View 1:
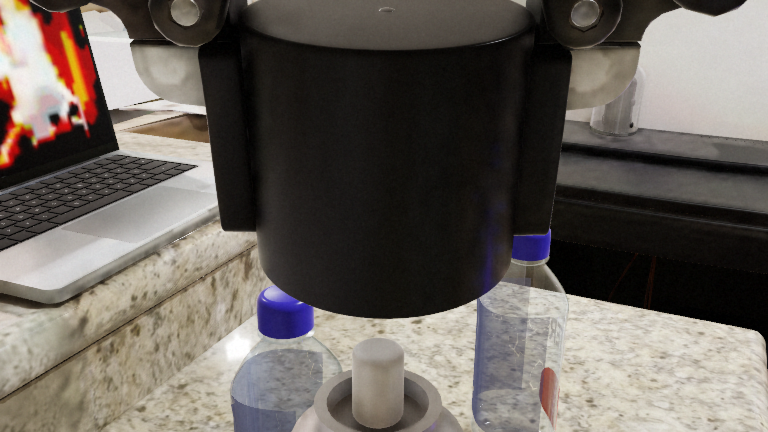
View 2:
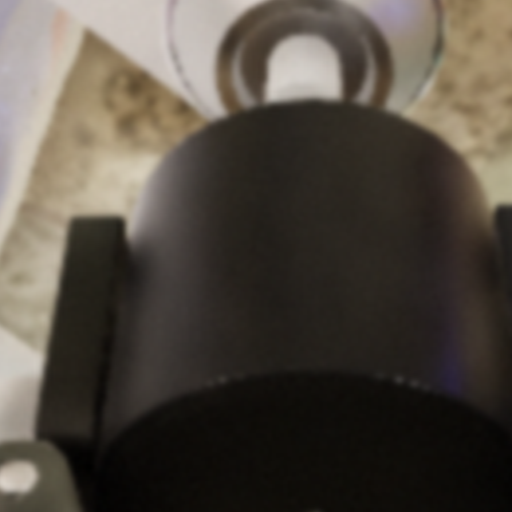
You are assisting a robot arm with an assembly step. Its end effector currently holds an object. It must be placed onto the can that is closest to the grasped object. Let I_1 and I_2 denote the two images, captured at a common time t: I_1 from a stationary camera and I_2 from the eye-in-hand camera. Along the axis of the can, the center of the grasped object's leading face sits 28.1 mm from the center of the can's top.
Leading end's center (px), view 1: (385, 244)
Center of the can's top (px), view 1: (377, 348)
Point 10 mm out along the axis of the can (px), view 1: (378, 309)
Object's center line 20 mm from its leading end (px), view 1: (385, 155)
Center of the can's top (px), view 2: (303, 113)
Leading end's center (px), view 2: (312, 246)
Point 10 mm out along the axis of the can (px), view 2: (302, 145)
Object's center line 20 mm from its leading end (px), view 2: (312, 349)
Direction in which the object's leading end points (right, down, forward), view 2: [0.02, -0.62, 0.79]
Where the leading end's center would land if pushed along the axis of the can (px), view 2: (313, 147)
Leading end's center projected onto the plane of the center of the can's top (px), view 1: (384, 363)

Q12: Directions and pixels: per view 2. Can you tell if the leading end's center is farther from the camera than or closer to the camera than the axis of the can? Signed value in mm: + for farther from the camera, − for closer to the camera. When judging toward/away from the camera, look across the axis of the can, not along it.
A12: 6.1

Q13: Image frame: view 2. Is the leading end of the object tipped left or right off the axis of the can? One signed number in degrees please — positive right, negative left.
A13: 0

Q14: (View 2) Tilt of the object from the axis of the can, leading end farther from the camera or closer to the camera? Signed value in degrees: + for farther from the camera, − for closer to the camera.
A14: -8

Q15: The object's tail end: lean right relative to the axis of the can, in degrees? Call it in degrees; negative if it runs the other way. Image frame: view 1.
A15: 0

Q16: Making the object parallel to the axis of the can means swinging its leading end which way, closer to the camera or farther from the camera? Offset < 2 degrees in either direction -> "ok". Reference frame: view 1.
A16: Closer

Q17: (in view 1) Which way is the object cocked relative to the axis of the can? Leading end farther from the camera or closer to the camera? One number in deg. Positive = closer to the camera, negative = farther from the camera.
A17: -8

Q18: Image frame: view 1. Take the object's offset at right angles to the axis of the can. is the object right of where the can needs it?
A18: yes

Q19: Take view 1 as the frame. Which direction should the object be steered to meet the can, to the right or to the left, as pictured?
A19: It should be steered to the left.
